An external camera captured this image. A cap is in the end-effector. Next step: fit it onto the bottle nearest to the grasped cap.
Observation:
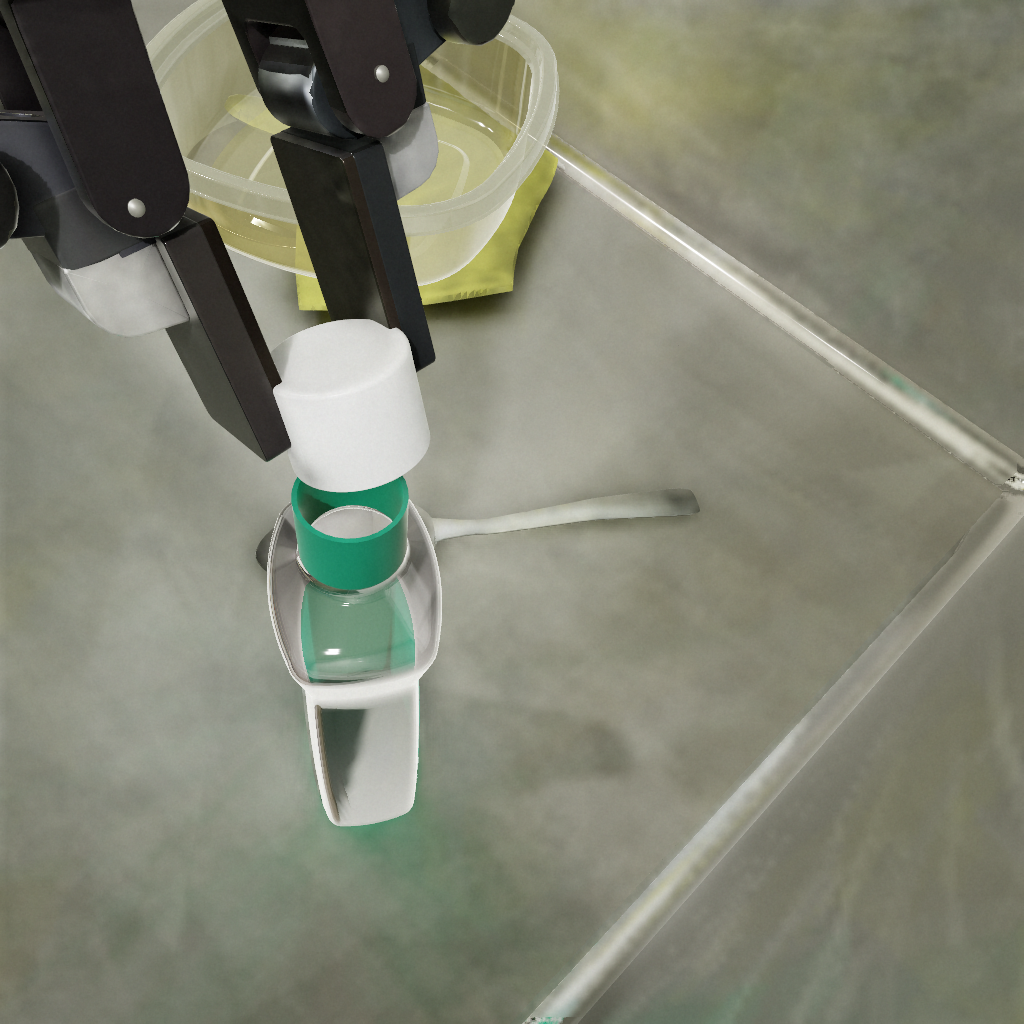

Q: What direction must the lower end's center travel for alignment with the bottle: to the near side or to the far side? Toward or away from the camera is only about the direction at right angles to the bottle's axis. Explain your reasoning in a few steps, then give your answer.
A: Lower end at (361, 448), bottle at (350, 494)
Gap along the axis ≈ 9.5 mm
Pushed straight on, it lands at (362, 482)
Its miss has a component of 11.6 px to the far side
Scale that way ≈ 4.52 px/mm
Offset = 11.6 / 4.52 = 2.6 mm
Answer: Near side
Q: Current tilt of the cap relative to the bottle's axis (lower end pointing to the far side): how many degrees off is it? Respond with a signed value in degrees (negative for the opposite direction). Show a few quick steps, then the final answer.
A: Lower end at (361, 448)
10 mm back along its center line: (347, 398)
If it were straight, that would be at (360, 407)
The difference has a component of 11.5 px to the far side
At about 4.63 px/mm, that's 11.5 / 4.63 = 2.5 mm
Its upper end leans asin(2.5 / 10) = 14° that way, so its lower end points to the near side
Answer: -14
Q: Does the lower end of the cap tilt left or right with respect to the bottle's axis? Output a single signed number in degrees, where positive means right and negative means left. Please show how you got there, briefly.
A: Lower end at (361, 448)
10 mm back along its center line: (347, 398)
If it were straight, that would be at (360, 407)
The difference has a component of 12.8 px left
At about 6.41 px/mm, that's 12.8 / 6.41 = 2.0 mm
Its upper end leans asin(2.0 / 10) = 12° that way, so its lower end points right
Answer: 12
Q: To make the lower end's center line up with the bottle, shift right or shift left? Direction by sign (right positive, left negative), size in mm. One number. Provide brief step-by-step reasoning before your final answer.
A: Lower end at (361, 448), bottle at (350, 494)
Gap along the axis ≈ 9.5 mm
Pushed straight on, it lands at (362, 482)
Its miss has a component of 12.5 px right
Scale that way ≈ 5.79 px/mm
Offset = 12.5 / 5.79 = 2.2 mm
Answer: -2.2
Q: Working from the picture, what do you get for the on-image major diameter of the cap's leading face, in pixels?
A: 141 px
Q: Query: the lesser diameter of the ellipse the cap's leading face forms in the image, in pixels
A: 79 px
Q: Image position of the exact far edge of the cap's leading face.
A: (363, 409)
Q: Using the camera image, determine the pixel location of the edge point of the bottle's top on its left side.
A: (290, 496)
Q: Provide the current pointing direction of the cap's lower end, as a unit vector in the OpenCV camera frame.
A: [0.11, 0.75, 0.65]
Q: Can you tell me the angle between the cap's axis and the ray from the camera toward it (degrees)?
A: 56 degrees
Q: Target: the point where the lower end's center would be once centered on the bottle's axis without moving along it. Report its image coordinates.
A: (348, 460)
